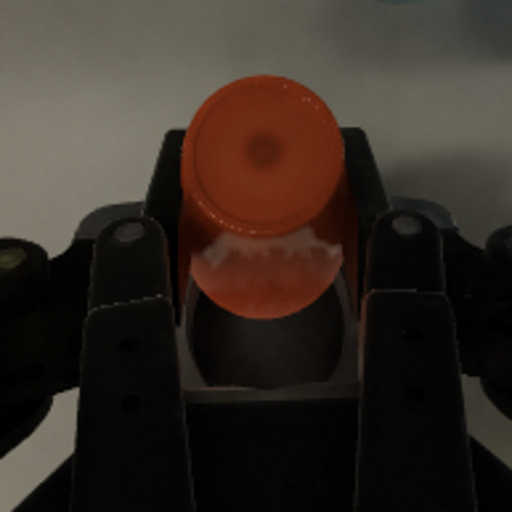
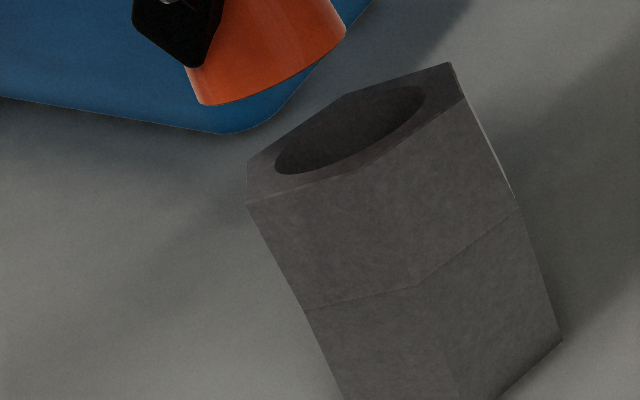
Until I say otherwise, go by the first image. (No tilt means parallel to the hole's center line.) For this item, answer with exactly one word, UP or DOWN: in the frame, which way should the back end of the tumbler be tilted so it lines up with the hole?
UP

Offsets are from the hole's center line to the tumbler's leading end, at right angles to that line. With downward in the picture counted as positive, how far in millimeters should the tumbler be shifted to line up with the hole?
+15.4 mm

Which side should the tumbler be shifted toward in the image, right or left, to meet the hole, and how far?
Right, 0.9 mm
